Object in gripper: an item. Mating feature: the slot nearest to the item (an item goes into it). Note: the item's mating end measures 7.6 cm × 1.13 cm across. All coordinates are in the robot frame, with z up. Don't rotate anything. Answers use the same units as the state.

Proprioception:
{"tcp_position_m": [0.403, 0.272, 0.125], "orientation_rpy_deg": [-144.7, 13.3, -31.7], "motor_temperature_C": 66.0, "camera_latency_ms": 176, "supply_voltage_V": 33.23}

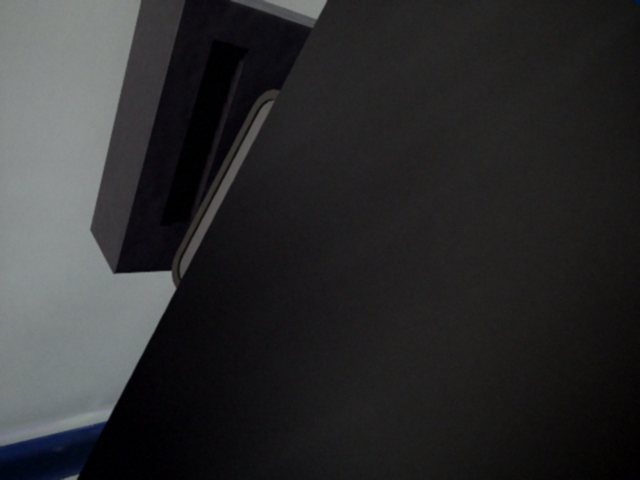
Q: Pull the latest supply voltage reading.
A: 33.23 V
